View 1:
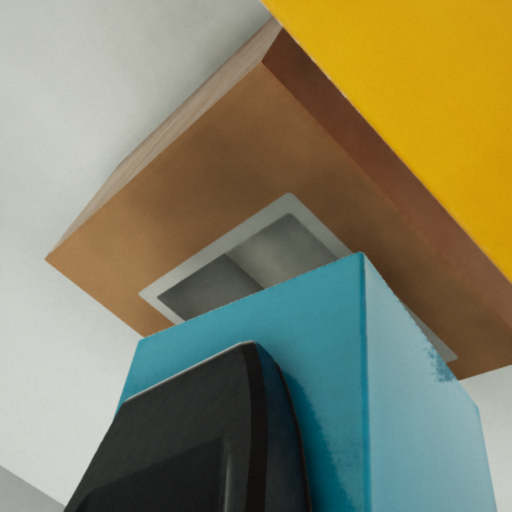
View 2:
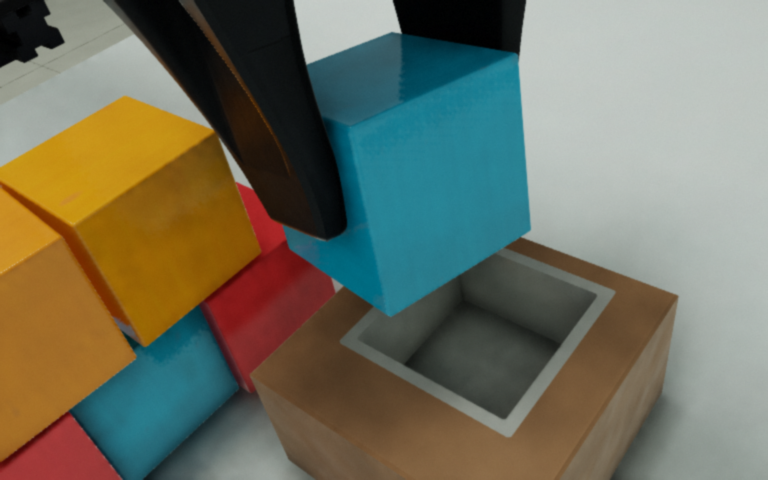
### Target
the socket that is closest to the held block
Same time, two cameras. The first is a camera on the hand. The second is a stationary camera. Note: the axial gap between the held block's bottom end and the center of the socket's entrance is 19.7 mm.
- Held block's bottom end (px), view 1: [310, 373]
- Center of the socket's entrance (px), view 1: [288, 323]
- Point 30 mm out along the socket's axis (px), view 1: [244, 459]
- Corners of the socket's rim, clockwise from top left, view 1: [155, 297], [289, 211], [436, 353], [287, 405]
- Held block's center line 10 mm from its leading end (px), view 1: [307, 429]
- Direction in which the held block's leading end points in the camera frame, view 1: [0.11, -0.68, 0.73]
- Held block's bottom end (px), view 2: [406, 241]
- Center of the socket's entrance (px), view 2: [476, 316]
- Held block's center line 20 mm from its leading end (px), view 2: [391, 160]
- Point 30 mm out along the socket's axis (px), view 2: [466, 218]
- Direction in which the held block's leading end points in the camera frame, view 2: [0.17, 0.84, 0.51]
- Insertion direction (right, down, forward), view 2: [0.16, 0.74, 0.65]
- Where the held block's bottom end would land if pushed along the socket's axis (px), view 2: [417, 301]
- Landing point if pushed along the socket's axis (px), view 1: [333, 286]

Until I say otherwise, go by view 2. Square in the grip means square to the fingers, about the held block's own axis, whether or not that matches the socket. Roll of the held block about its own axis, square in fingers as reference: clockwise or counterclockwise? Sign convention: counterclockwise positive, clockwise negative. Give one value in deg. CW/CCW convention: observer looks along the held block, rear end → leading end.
-2.2

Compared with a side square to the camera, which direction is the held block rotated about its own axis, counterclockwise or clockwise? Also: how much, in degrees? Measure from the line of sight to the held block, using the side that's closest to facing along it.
33.2 degrees counterclockwise

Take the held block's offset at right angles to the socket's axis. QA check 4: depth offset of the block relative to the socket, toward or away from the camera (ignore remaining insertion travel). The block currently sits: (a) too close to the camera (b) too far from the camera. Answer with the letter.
b

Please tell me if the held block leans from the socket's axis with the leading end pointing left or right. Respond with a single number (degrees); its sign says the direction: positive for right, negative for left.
0.6

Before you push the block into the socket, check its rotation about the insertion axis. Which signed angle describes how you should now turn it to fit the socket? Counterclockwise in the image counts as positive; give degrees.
+11.8°

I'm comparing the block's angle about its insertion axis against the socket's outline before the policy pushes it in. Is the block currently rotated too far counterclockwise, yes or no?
No.

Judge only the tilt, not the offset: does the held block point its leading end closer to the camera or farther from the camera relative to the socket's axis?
Closer

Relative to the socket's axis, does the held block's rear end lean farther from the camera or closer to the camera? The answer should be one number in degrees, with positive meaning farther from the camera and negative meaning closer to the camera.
9.9
